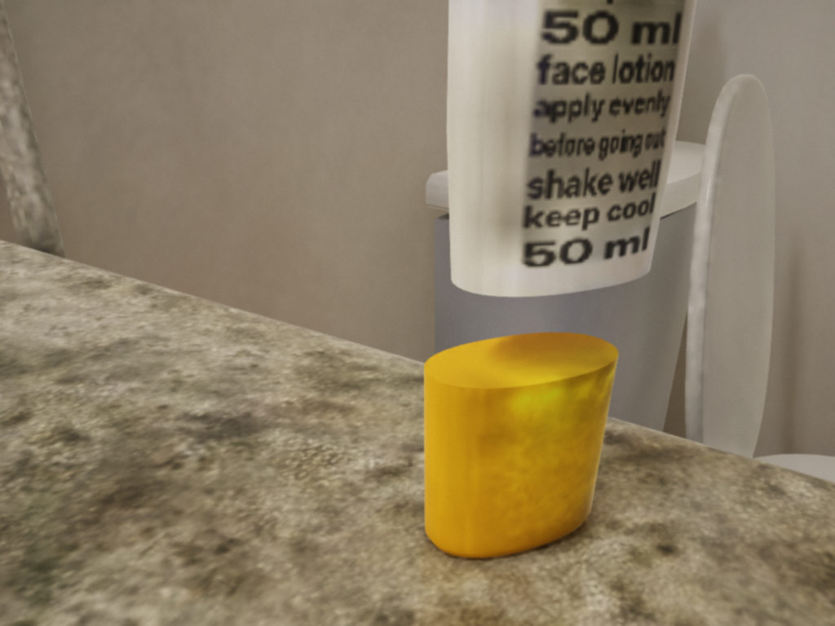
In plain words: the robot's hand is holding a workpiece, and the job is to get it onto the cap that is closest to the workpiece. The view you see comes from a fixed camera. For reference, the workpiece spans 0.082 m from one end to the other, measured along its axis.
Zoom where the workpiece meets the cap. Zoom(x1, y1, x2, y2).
zoom(300, 0, 810, 510)
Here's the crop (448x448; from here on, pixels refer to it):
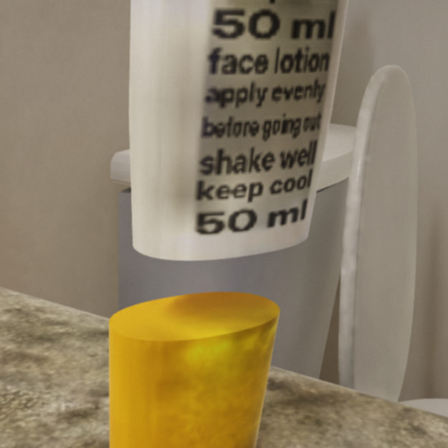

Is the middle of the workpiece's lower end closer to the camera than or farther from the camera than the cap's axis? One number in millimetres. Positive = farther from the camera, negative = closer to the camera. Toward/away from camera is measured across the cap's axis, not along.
2.0

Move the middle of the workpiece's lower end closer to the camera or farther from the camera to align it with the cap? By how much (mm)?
Closer, 2.0 mm

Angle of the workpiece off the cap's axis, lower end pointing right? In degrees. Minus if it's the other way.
1

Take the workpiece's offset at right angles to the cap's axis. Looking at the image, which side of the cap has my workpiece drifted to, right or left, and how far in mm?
Right, 3.7 mm

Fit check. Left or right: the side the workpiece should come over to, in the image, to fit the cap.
Left

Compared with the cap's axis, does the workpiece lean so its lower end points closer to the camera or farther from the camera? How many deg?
0 degrees

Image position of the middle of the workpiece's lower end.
(222, 239)

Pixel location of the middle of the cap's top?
(197, 314)

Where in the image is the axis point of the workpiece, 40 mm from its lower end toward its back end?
(240, 26)

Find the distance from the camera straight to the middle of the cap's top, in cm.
14.6 cm

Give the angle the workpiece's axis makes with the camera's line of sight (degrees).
72 degrees

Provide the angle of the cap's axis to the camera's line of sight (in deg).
67 degrees

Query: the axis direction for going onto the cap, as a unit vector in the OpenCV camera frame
[-0.03, 0.94, 0.35]

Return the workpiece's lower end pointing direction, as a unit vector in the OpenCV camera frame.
[-0.02, 0.93, 0.36]

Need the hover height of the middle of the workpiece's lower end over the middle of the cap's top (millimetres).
15.9 mm

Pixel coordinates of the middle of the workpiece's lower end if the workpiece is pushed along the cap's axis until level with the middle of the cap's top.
(215, 312)
